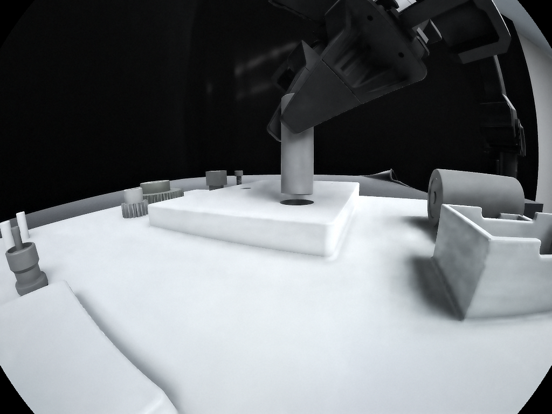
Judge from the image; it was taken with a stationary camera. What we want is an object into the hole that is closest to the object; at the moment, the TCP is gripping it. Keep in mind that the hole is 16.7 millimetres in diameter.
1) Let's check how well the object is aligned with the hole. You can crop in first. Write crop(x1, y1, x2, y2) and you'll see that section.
crop(240, 120, 360, 240)
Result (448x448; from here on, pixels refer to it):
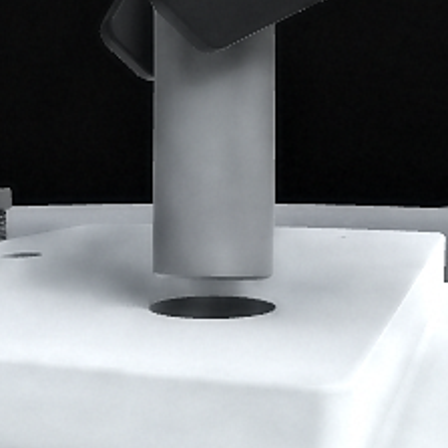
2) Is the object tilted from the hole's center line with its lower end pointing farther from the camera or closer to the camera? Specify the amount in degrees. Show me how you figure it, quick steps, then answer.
If it were straight, the object would be seen about 81° from end-on
It's seen about 87° from end-on
Its top leans 87 - 81 = 6° farther from the camera, so its lower end points closer to the camera
Answer: Closer, 6 degrees
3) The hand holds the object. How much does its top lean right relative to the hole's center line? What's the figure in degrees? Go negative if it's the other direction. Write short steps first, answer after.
Lower end at (212, 276)
20 mm back along its center line: (214, 125)
If it were straight, that would be at (210, 124)
The difference has a component of 3.9 px right
At about 7.62 px/mm, that's 3.9 / 7.62 = 0.5 mm
Its top leans asin(0.5 / 20) = 1° that way, so its lower end points left
Answer: 1
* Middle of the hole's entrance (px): (212, 305)
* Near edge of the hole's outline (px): (212, 318)
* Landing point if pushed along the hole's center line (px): (213, 306)
